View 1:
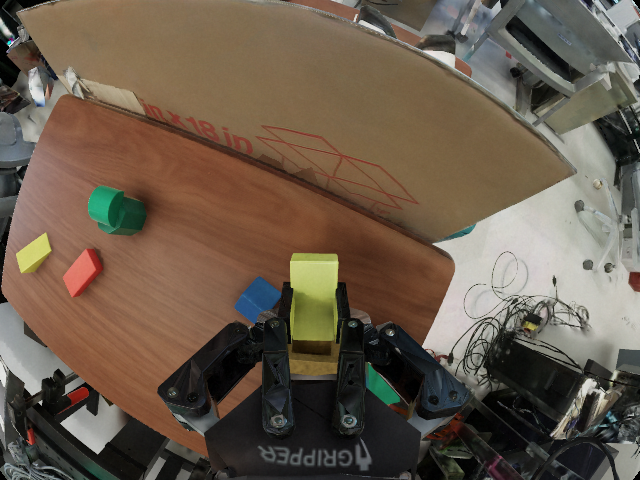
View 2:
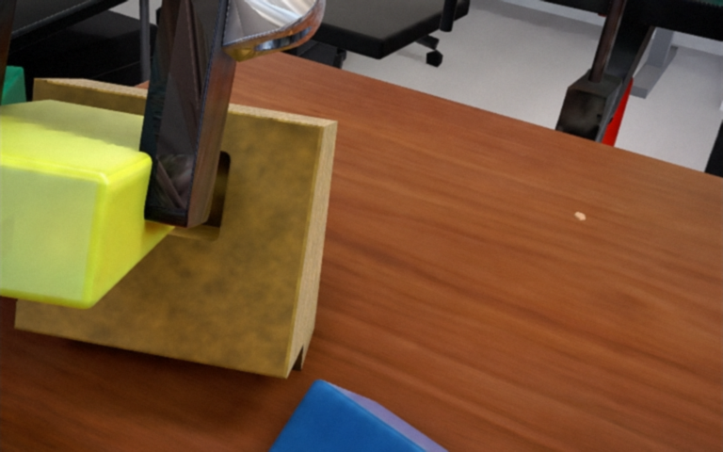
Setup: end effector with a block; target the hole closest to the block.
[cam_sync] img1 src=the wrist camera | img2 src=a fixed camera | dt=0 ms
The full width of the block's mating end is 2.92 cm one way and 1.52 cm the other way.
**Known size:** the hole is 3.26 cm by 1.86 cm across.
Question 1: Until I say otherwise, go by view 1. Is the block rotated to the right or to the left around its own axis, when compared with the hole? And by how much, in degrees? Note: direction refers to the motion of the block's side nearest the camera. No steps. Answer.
left, 1°
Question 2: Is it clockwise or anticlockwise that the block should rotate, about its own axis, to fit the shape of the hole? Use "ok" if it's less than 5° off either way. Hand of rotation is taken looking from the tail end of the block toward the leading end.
ok
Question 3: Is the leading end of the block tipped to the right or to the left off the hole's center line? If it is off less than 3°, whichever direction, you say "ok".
right
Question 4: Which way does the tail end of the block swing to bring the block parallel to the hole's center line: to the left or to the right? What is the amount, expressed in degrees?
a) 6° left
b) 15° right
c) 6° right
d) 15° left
c
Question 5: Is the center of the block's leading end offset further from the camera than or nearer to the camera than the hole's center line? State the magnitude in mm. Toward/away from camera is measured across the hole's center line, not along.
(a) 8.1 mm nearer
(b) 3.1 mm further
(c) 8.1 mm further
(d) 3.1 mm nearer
a
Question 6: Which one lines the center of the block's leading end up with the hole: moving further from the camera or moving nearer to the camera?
further
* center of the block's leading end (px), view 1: (313, 334)
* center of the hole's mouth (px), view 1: (312, 346)
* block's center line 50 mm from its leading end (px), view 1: (314, 271)
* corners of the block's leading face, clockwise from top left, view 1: (294, 328), (333, 329), (334, 341), (292, 340)
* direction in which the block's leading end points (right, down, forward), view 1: [-0.02, 0.96, 0.29]
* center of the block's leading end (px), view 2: (122, 154)
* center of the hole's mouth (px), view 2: (146, 184)
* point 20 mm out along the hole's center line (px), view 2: (106, 199)
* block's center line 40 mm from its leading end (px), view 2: (33, 192)
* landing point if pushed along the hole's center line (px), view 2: (157, 146)
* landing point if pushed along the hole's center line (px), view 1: (311, 353)
